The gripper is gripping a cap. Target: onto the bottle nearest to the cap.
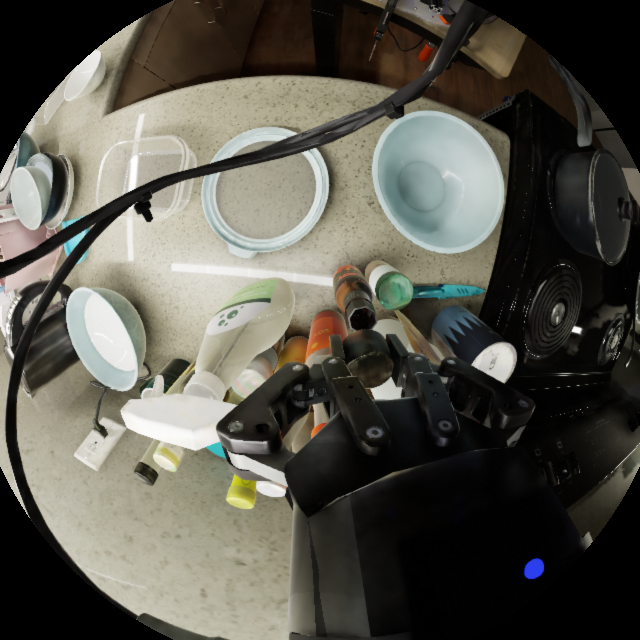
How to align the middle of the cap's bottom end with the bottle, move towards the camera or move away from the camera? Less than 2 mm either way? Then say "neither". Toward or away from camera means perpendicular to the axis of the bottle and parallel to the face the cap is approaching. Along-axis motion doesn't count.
Away
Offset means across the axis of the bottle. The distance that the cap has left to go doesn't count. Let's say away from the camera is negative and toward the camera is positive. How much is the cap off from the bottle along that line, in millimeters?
+4.6 mm
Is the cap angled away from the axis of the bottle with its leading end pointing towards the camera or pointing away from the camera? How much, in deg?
Towards, 9.1 deg
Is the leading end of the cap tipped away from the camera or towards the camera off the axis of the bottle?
Towards
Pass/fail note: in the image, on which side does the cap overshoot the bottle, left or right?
Left
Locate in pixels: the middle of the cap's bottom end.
[363, 348]
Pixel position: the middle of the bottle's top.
[362, 320]
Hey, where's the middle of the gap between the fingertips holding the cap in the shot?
[362, 346]
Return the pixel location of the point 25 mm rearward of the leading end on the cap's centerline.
[369, 373]
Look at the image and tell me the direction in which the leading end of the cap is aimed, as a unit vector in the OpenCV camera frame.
[-0.01, -0.54, 0.84]
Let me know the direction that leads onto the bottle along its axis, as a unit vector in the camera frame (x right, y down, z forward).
[0.02, -0.40, 0.92]
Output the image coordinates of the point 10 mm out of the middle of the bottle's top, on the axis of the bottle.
[364, 324]
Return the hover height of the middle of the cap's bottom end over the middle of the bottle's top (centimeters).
5.55 cm
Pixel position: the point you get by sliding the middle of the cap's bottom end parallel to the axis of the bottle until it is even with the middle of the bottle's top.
[355, 317]
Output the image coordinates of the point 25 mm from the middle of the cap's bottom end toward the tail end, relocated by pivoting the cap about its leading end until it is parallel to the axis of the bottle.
[368, 368]
